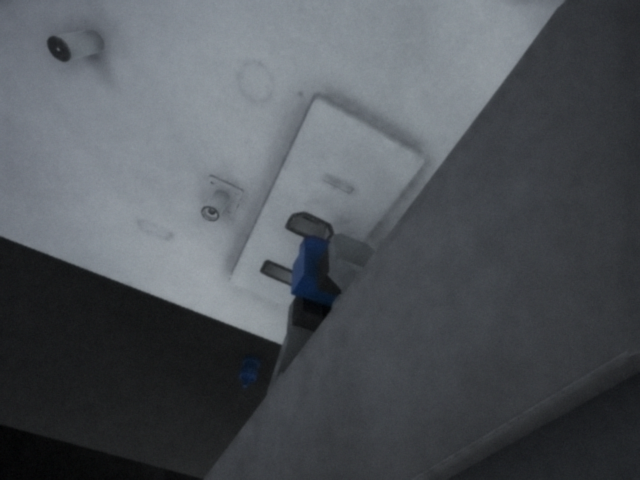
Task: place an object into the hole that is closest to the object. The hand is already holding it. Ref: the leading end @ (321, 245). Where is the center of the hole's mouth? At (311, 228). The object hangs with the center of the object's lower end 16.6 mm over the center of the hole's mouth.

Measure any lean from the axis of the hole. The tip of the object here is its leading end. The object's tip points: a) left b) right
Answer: a
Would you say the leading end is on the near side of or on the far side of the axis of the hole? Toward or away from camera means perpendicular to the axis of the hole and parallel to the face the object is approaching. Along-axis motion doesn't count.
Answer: Near side
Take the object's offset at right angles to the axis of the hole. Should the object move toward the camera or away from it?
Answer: away
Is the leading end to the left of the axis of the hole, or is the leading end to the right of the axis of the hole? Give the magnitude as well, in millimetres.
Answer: Right, 6.3 mm
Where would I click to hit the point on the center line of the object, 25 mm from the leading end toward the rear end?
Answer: (322, 289)
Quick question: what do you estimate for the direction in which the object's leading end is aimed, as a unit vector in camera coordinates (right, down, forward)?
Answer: [-0.01, -0.65, 0.76]
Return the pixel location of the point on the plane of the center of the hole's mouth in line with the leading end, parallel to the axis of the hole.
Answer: (325, 224)
